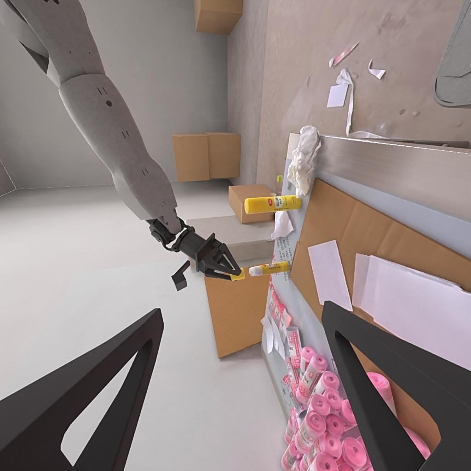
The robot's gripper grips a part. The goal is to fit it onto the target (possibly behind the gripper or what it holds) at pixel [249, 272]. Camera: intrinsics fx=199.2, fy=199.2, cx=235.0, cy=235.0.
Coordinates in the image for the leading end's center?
[243, 273]
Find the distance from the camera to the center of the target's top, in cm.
48.3 cm
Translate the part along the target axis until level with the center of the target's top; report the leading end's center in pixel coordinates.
[250, 272]
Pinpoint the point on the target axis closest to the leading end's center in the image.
[243, 273]
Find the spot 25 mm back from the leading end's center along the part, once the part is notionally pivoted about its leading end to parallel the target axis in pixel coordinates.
[232, 274]
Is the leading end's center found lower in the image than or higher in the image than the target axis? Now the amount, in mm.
Unclear from this view: somewhere between 4.0 mm higher and 6.0 mm lower. I'd look again from closer, or from another side.
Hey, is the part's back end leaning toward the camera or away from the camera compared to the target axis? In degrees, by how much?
Toward, 0.1°
